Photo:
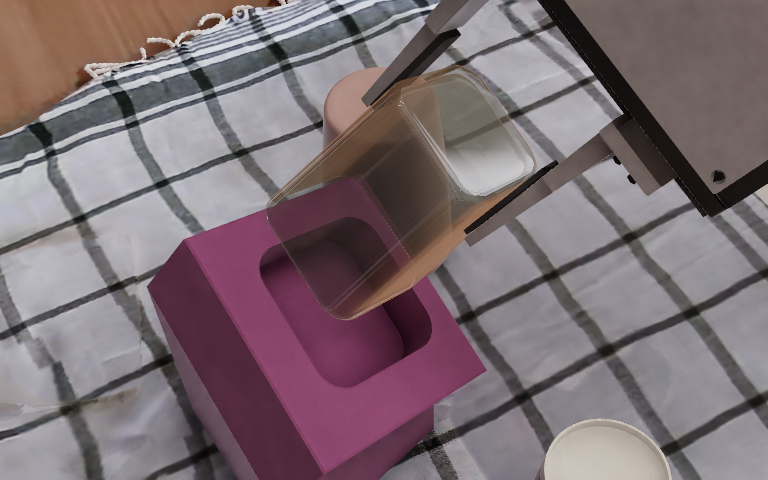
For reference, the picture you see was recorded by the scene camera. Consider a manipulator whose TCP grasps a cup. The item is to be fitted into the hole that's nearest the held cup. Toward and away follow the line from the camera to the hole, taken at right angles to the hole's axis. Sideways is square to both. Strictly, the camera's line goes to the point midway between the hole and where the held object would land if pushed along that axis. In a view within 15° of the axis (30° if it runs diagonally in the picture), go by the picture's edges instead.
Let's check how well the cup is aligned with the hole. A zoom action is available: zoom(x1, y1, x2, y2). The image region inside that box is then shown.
zoom(140, 30, 590, 480)
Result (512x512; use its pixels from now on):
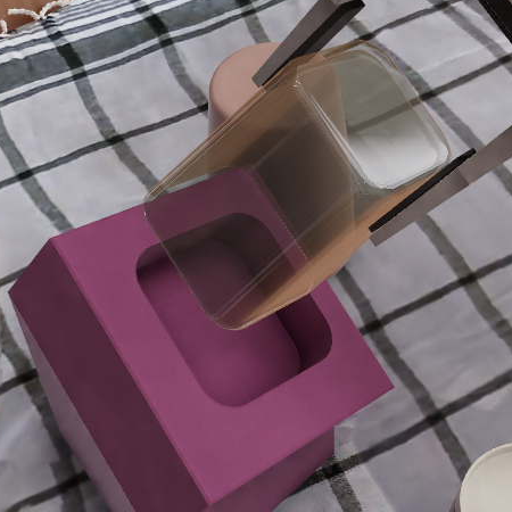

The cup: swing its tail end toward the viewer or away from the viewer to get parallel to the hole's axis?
toward

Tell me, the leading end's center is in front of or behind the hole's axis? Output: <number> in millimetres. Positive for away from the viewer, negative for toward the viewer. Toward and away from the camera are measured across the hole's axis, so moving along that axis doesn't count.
15.6

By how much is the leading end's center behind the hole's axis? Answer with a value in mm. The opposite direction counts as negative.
15.6

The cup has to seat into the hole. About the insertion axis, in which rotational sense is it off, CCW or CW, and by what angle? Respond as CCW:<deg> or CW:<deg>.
CCW:2

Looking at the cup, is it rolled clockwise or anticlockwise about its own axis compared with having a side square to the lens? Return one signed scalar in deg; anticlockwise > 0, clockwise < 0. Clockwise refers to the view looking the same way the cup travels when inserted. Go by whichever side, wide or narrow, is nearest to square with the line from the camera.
-13

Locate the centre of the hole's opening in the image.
[237, 304]

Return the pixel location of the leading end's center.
[231, 243]

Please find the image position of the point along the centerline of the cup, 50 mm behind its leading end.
[304, 176]

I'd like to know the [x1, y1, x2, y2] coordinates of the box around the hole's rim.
[122, 204, 344, 419]

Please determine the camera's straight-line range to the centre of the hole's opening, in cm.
43.5 cm

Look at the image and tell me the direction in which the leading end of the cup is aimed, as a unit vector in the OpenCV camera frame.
[-0.55, 0.48, 0.68]

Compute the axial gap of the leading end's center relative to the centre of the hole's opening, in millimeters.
3.8 mm

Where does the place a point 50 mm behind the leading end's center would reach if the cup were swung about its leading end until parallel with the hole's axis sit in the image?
[298, 179]

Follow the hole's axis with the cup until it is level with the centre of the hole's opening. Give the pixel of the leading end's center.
[227, 247]
